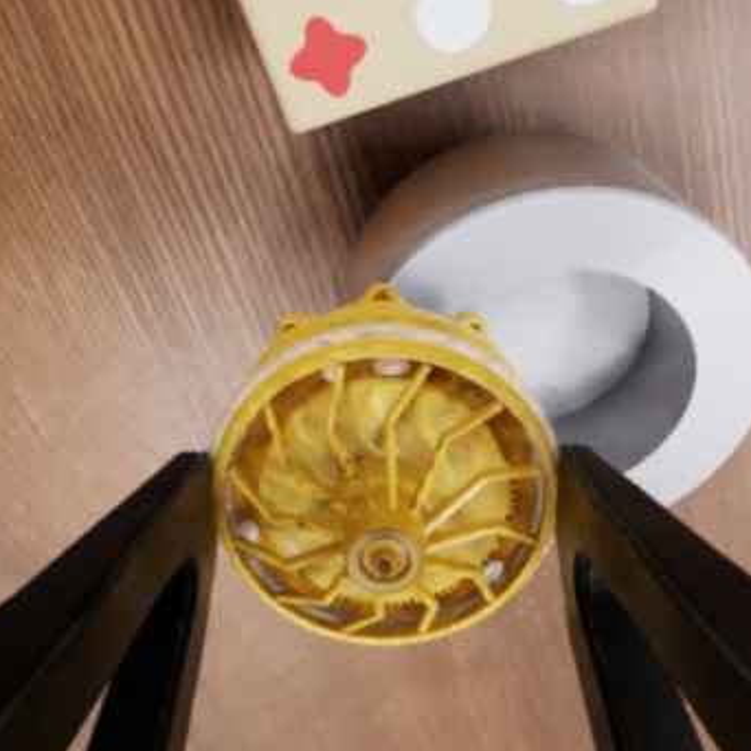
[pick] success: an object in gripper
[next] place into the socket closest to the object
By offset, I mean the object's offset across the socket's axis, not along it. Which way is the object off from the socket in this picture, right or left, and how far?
Left, 32 mm
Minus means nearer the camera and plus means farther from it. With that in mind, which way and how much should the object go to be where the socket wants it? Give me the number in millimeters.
+10 mm
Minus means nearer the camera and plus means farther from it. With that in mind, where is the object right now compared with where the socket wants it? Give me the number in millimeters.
-10 mm
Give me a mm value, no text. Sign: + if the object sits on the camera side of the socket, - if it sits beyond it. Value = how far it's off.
10
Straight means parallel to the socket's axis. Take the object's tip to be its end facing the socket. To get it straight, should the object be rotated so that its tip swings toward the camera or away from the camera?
Toward the camera
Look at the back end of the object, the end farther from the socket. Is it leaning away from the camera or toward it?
Toward it
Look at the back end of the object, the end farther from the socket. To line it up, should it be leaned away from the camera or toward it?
Away
